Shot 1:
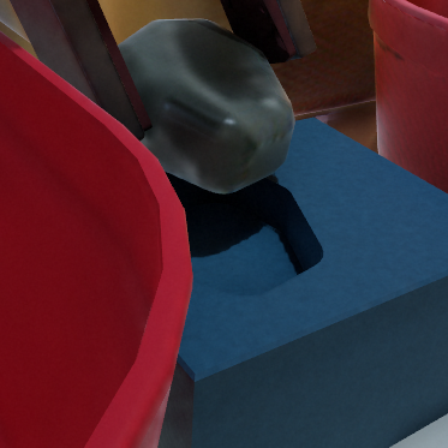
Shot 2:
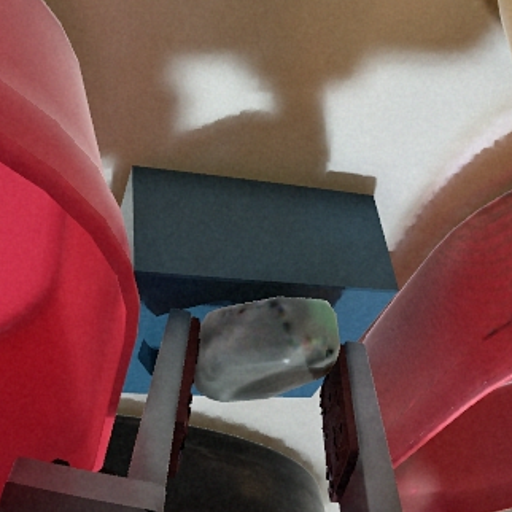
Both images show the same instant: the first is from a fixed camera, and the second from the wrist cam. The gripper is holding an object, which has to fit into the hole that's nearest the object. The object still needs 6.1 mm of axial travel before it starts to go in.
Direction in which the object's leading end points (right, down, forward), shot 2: [-0.13, -0.91, 0.39]
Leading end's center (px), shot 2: [258, 321]
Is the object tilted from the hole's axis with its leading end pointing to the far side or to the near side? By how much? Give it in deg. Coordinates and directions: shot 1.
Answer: 9° to the far side
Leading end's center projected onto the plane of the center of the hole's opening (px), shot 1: [197, 159]
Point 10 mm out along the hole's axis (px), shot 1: [225, 169]
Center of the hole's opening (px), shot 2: [202, 344]
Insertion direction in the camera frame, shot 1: [-0.09, 0.93, 0.35]
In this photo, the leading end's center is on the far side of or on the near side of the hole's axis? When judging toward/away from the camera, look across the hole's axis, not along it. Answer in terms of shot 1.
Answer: Far side
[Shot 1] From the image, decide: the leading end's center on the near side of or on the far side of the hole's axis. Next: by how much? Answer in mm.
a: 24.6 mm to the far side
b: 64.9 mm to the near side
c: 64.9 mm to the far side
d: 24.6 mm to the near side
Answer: a
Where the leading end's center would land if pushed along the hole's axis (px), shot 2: [255, 301]
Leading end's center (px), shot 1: [198, 132]
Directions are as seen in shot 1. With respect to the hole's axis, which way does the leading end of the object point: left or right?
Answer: Left
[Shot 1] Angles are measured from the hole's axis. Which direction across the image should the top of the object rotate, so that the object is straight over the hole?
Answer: Left
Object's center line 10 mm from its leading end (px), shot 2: [262, 358]
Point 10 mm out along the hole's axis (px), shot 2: [206, 375]
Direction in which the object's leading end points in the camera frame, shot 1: [-0.24, 0.85, 0.47]
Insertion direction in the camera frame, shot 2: [-0.19, -0.81, 0.56]
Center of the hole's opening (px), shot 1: [222, 218]
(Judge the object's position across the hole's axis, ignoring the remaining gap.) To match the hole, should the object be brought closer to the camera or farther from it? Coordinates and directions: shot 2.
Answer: Farther
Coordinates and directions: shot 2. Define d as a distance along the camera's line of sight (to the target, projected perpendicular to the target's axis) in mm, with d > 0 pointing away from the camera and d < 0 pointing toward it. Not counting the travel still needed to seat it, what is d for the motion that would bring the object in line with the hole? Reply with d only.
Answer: 19.9
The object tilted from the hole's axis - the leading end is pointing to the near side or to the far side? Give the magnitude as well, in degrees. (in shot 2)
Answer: 12° to the near side
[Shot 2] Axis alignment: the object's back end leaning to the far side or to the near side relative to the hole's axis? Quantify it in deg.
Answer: 12° to the far side
